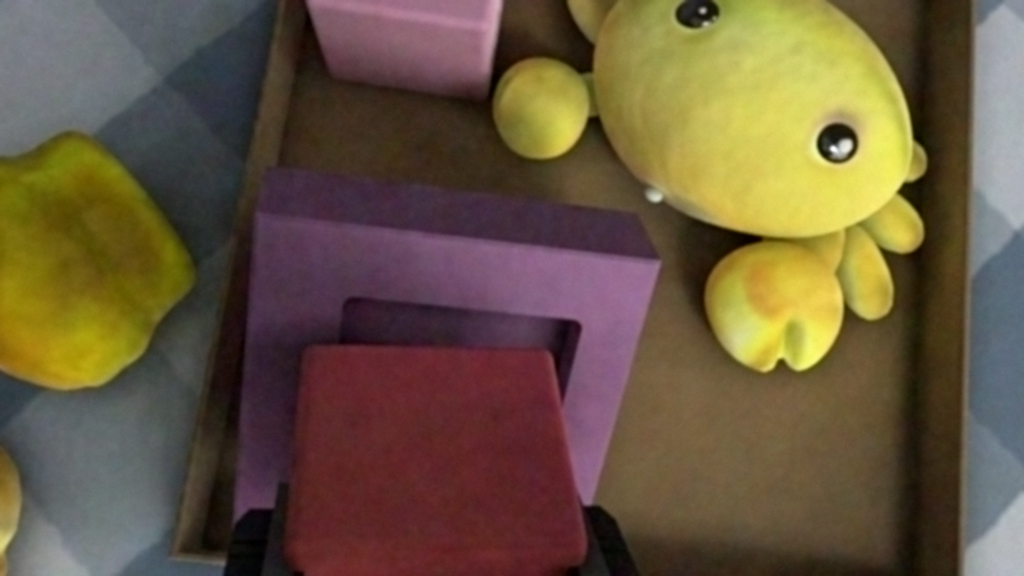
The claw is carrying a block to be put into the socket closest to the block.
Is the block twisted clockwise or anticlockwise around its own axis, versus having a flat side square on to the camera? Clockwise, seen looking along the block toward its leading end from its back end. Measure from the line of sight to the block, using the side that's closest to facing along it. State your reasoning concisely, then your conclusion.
Across its leading end, its midline runs from (305, 429) to (535, 430)
Square to the camera, that would run from (306, 436) to (536, 423)
So it's rolled about 5° clockwise
Answer: clockwise
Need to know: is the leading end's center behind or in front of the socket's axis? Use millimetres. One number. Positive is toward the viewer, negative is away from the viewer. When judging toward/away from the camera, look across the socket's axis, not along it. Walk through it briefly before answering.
Leading end at (422, 430), socket at (447, 408)
Gap along the axis ≈ 5.9 mm
Pushed straight in, it lands at (421, 413)
Its miss has a component of 3.4 px away from the viewer
Scale that way ≈ 3.67 px/mm
Offset = 3.4 / 3.67 = 0.9 mm
Answer: -0.9
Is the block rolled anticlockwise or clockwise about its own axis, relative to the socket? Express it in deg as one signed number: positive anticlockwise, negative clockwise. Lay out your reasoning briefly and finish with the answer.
Across its leading end, its midline runs from (305, 429) to (535, 430)
Matched to the socket, that would run from (306, 422) to (534, 437)
So it's rolled about 5° anticlockwise
Answer: 5
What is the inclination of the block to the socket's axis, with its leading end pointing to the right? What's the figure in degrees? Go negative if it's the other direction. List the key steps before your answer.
Leading end at (422, 430)
30 mm back along its center line: (427, 543)
If it were straight, that would be at (427, 527)
The difference has a component of 1.2 px to the left
At about 5.26 px/mm, that's 1.2 / 5.26 = 0.2 mm
Its back end leans asin(0.2 / 30) = 0° that way
Answer: 0
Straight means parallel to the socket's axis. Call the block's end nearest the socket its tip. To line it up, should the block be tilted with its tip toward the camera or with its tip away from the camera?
Tilt it 8° with its tip away from the camera.
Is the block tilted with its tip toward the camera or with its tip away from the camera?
It's tilted 8° with its tip toward the camera.
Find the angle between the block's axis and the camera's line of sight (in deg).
46 degrees
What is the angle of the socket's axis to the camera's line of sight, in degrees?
36 degrees
